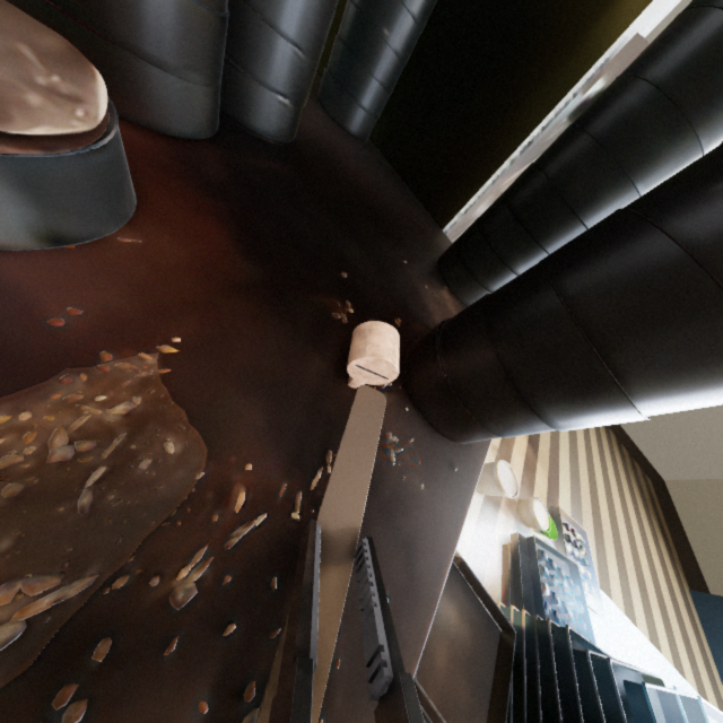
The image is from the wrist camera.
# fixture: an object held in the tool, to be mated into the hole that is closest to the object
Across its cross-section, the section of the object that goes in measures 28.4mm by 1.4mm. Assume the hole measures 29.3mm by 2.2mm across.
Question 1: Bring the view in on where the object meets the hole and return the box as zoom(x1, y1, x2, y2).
zoom(280, 330, 500, 550)
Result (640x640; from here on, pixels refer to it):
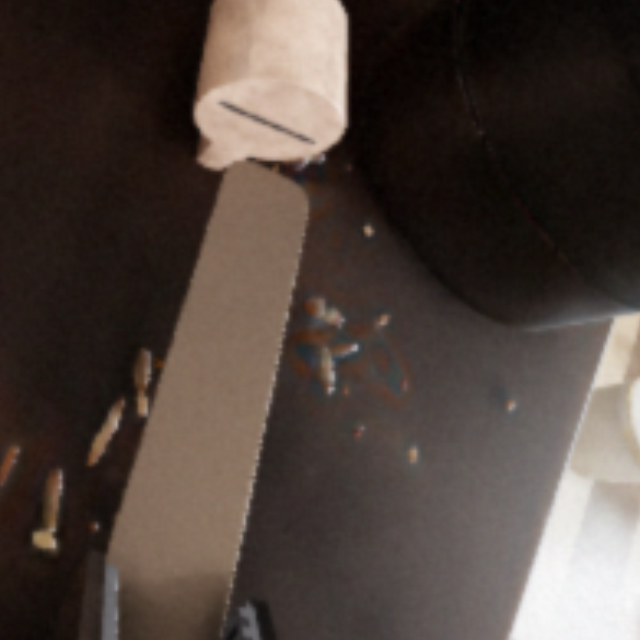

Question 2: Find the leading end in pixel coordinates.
(272, 171)

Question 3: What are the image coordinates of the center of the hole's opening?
(268, 123)

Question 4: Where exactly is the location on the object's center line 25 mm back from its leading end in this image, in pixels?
(251, 251)

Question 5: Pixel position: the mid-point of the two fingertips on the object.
(168, 605)

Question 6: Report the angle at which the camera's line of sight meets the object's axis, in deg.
63

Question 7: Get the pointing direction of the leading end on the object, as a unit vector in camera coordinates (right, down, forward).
[0.25, -0.80, 0.54]

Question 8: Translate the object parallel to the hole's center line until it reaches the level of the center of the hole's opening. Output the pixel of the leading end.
(276, 128)

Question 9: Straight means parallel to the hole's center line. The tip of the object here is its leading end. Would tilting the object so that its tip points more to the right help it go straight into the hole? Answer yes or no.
no

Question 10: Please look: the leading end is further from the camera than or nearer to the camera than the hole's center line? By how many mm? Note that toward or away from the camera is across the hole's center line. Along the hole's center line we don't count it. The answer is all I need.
2.7 mm further

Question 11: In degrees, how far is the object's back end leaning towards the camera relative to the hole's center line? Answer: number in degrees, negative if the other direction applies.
0

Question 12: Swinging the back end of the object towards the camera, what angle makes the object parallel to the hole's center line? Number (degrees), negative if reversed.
0

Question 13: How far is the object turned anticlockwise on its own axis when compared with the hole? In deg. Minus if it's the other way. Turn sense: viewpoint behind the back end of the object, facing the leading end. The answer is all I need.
5

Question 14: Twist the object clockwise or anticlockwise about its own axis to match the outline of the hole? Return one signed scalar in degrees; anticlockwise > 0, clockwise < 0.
-5
